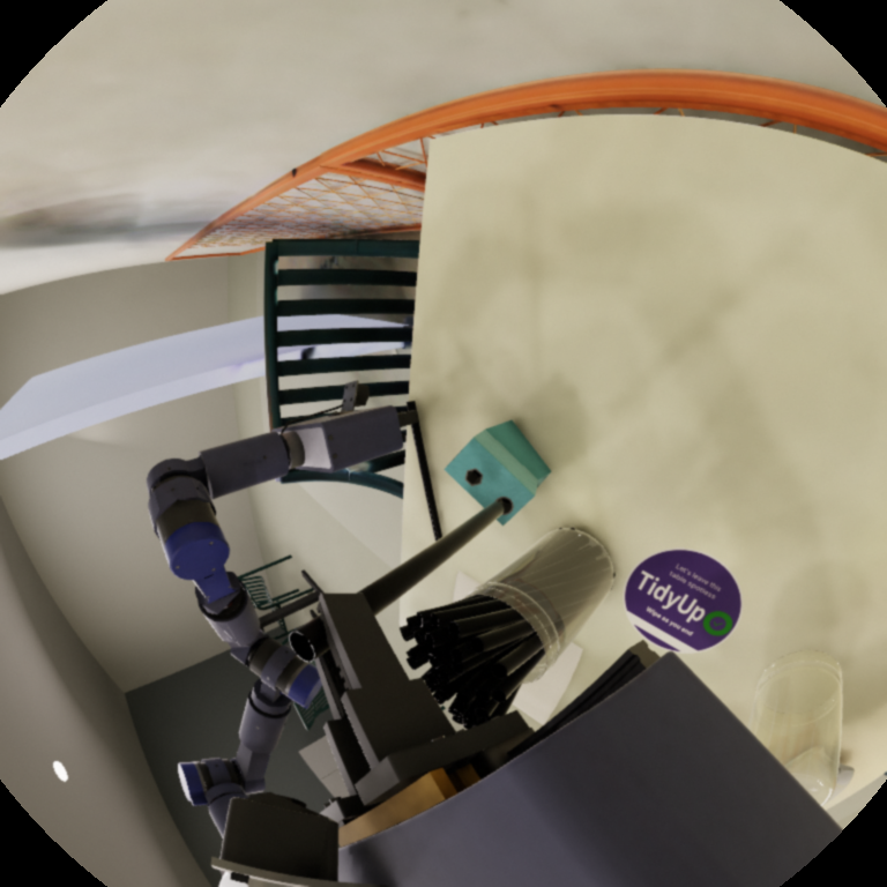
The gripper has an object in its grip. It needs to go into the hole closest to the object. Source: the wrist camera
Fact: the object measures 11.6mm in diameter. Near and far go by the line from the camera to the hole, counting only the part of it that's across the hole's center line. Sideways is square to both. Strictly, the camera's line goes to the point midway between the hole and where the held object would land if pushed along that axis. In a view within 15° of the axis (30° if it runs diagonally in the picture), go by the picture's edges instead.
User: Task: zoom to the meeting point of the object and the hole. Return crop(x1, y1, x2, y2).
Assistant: crop(420, 460, 540, 580)
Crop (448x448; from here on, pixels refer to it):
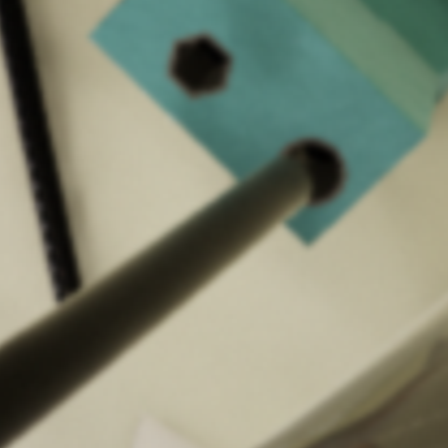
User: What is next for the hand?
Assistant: Swing the object's rear end 10° right, pivoting on its leading end. Shift the object 0.40 cm right and 0.64 cm away from the camera. Then guide it straight in.
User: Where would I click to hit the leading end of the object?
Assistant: (284, 184)
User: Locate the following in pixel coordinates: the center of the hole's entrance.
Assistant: (310, 172)
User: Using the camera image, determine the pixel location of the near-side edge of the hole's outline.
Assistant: (323, 145)
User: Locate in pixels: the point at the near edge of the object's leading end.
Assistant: (296, 159)
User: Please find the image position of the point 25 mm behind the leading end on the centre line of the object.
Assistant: (243, 215)
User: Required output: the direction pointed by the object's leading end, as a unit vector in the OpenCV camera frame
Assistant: [0.43, -0.08, 0.90]
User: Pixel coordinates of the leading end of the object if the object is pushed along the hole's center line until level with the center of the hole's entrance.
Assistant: (306, 139)
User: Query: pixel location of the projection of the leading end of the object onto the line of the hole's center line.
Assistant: (289, 219)
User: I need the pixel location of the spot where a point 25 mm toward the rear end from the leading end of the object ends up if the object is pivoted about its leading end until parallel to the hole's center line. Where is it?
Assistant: (263, 227)
